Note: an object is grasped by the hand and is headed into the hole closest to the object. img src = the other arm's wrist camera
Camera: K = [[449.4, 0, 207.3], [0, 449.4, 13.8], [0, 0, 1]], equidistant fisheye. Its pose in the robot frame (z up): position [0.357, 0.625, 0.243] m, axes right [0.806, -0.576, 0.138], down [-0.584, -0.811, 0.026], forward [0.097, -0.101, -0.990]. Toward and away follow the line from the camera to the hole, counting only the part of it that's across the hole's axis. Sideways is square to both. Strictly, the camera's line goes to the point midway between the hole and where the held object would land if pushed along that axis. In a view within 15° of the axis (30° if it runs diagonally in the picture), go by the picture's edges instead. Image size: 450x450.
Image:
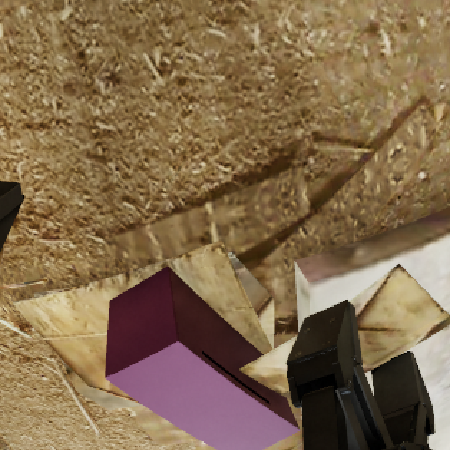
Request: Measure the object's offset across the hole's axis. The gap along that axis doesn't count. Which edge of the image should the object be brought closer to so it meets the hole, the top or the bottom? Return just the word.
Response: top
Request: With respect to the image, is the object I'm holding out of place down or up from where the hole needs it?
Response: down
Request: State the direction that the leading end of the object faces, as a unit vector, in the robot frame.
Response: [-0.98, -0.08, -0.19]
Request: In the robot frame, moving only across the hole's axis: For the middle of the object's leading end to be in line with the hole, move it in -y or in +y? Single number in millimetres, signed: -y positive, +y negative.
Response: -32.8
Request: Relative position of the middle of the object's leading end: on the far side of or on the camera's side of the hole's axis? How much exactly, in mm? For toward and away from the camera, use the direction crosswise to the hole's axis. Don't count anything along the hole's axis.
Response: Can't tell exactly from this view: probably between 24.0 mm to the far side and 35.0 mm to the far side. A closer look or another angle would help.
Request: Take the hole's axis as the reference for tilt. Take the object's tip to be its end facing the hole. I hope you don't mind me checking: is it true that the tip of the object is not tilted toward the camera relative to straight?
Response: Yes
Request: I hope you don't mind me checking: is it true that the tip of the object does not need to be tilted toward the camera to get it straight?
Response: No
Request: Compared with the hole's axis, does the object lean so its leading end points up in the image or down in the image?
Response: up
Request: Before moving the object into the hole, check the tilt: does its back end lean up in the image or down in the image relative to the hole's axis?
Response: down
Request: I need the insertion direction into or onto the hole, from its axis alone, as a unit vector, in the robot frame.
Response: [-1.00, 0.00, 0.00]
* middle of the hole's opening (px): (238, 380)
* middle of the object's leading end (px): (270, 387)
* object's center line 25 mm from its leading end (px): (305, 371)
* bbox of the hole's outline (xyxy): [201, 350, 270, 405]
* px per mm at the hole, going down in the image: 1.7
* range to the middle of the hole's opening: 26.9 cm
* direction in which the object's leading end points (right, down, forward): [-0.77, 0.63, 0.10]
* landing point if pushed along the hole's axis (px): (265, 390)
